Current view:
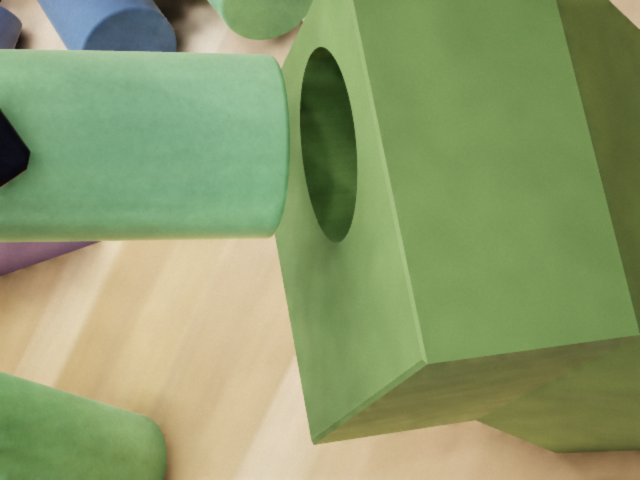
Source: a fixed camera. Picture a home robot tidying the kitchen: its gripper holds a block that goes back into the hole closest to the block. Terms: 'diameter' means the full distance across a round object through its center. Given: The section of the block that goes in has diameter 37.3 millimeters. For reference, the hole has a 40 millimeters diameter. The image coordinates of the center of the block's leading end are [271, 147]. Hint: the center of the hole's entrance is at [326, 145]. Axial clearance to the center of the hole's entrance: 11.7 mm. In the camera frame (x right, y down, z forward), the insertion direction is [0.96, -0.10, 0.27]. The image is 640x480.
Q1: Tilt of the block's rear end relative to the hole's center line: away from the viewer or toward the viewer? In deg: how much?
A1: away, 1°
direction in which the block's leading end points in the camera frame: [0.97, -0.01, 0.25]
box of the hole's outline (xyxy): [300, 47, 357, 243]
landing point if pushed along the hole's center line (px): [326, 142]
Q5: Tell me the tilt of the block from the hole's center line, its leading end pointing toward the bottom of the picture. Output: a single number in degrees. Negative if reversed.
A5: 6
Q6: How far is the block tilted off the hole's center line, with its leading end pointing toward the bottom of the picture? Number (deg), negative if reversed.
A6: 6
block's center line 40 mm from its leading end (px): [70, 144]
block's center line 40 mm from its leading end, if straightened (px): [72, 164]
